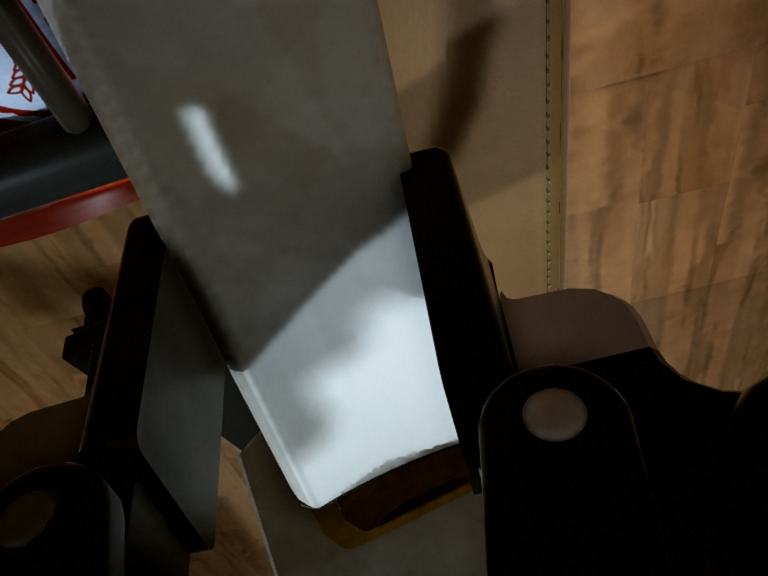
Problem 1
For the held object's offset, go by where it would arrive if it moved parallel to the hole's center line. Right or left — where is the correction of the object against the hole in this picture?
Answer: Right

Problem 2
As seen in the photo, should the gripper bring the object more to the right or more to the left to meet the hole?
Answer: It should bring it more to the right.

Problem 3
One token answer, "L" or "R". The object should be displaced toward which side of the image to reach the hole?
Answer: R

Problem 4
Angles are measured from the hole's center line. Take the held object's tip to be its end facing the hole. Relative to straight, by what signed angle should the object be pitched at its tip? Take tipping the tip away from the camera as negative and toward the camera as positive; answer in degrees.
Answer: -8°

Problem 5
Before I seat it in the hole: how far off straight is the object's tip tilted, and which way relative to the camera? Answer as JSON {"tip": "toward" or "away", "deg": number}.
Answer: {"tip": "toward", "deg": 8}

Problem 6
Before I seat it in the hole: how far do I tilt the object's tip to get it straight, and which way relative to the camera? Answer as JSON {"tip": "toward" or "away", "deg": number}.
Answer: {"tip": "away", "deg": 8}
